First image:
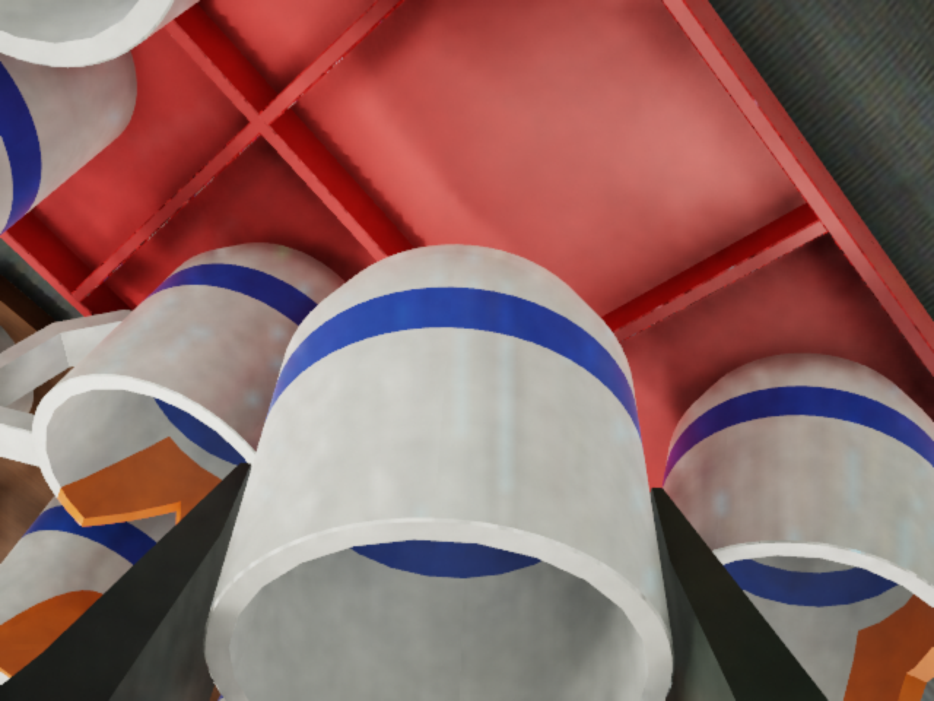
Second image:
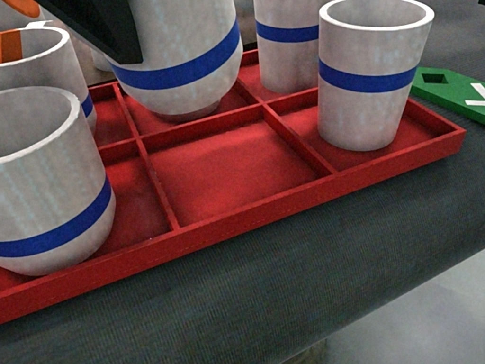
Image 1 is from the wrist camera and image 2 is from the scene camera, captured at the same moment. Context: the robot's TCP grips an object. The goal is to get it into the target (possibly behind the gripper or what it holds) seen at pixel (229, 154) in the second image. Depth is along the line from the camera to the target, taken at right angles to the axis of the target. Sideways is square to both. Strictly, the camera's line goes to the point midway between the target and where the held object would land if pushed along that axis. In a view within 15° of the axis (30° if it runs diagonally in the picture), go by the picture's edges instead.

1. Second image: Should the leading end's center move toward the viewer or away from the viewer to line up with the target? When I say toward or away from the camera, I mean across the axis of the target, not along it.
Toward
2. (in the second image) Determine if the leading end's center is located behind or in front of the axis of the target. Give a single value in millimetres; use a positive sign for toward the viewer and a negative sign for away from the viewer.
-9
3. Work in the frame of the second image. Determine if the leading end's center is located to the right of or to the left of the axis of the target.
Left
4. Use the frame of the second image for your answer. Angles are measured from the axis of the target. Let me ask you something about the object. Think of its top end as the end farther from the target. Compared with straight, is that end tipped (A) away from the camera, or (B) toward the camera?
B
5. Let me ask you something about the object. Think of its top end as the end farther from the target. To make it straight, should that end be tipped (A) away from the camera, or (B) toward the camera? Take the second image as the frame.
A
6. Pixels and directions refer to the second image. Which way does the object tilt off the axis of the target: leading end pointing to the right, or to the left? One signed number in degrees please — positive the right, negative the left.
9
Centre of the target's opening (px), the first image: [527, 169]
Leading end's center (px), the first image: [458, 365]
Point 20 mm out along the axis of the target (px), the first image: [500, 218]
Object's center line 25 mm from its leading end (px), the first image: [451, 474]
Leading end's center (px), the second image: [186, 78]
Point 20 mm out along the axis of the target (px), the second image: [225, 120]
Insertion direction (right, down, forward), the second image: [0.06, 0.76, 0.65]
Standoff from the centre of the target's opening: 39 mm
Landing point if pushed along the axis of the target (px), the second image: [198, 147]
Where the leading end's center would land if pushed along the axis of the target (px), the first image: [515, 252]
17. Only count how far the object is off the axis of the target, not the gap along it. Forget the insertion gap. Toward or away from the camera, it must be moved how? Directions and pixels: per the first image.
Toward the camera
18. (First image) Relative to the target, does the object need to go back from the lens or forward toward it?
Forward toward the lens, 17 mm.
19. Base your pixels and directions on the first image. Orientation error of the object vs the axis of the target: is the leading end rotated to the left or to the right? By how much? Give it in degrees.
14° left
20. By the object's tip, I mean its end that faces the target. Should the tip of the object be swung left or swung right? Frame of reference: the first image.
It should be swung right.
